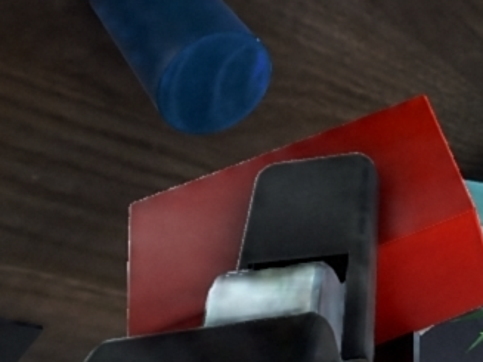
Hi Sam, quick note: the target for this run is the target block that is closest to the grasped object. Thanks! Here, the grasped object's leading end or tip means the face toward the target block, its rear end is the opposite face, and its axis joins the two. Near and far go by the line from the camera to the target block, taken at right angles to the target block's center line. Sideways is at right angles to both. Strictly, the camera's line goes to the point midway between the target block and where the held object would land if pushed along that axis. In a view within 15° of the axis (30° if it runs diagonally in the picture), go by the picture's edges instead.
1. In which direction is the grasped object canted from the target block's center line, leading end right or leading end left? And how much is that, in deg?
Right, 19 deg
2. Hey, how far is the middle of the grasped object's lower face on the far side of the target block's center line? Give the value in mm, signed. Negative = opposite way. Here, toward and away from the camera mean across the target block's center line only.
-0.2
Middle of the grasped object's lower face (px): (302, 192)
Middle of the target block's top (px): (217, 84)
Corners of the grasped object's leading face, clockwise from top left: (128, 202), (424, 91), (453, 184), (191, 285)
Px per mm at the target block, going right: 4.2
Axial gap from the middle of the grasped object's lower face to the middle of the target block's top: 43.7 mm
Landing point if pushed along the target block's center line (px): (217, 84)
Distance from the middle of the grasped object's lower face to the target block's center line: 0.2 mm
